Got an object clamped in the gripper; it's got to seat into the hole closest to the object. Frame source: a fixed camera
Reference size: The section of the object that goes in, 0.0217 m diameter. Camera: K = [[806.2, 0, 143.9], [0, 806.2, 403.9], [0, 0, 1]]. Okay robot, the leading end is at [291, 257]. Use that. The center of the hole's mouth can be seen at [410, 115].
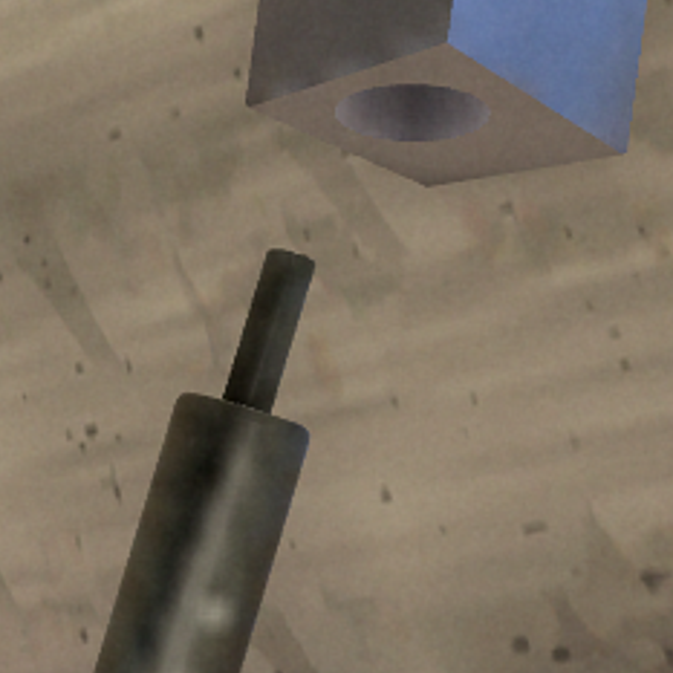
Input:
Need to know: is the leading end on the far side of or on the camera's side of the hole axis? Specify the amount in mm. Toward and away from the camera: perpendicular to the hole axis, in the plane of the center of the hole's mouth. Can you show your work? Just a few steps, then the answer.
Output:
Leading end at [291, 257], hole at [410, 115]
Gap along the axis ≈ 25.3 mm
Pushed straight in, it lands at [312, 98]
Its miss has a component of 12.1 px towards the camera
Scale that way ≈ 2.48 px/mm
Offset = 12.1 / 2.48 = 4.9 mm
Answer: camera's side, 4.9 mm

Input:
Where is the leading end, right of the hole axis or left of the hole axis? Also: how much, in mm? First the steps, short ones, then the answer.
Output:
Leading end at [291, 257], hole at [410, 115]
Gap along the axis ≈ 25.3 mm
Pushed straight in, it lands at [312, 98]
Its miss has a component of 99.5 px left
Scale that way ≈ 6.45 px/mm
Offset = 99.5 / 6.45 = 15.4 mm
Answer: left, 15.4 mm

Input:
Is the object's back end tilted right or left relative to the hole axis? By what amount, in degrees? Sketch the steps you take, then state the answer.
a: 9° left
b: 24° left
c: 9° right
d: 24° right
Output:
Leading end at [291, 257]
50 mm back along its center line: [200, 560]
If it were straight, that would be at [250, 570]
The difference has a component of 50.0 px left
At about 6.38 px/mm, that's 50.0 / 6.38 = 7.8 mm
Its back end leans asin(7.8 / 50) = 9° that way, so its leading end points right
Answer: a

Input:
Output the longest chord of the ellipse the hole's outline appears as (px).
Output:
154 px

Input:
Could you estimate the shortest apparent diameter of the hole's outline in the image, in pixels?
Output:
57 px

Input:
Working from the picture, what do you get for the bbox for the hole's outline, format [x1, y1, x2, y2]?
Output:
[335, 84, 489, 141]

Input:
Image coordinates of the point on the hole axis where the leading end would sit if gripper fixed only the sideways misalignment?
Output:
[389, 272]
